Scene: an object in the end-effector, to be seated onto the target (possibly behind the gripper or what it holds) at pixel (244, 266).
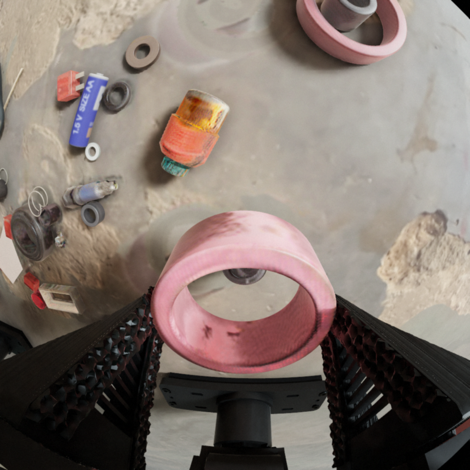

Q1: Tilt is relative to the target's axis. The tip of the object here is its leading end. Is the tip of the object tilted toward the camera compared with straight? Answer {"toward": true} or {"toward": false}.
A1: {"toward": true}
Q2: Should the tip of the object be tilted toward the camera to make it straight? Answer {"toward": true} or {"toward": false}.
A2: {"toward": false}
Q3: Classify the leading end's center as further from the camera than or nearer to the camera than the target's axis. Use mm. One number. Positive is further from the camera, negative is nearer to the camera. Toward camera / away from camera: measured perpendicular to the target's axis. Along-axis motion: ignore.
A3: -10.4
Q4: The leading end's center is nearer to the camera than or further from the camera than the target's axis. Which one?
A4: Nearer
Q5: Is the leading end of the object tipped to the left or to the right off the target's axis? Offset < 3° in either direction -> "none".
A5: none
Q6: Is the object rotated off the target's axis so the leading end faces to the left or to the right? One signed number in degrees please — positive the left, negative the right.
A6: 1
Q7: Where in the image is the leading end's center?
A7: (243, 281)
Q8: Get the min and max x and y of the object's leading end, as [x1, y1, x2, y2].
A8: [169, 209, 317, 330]
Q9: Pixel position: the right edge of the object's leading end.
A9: (316, 280)
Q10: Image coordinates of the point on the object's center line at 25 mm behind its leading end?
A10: (243, 320)
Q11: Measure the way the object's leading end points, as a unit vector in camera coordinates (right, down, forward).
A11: [0.03, -0.44, 0.90]
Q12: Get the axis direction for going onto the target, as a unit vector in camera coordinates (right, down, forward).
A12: [0.05, -0.40, 0.91]
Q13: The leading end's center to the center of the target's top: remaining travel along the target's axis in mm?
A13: 29.7 mm
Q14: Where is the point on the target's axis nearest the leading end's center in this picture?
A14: (243, 298)
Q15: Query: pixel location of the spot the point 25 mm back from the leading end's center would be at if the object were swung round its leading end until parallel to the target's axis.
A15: (241, 318)
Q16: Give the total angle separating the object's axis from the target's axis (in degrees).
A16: 3°
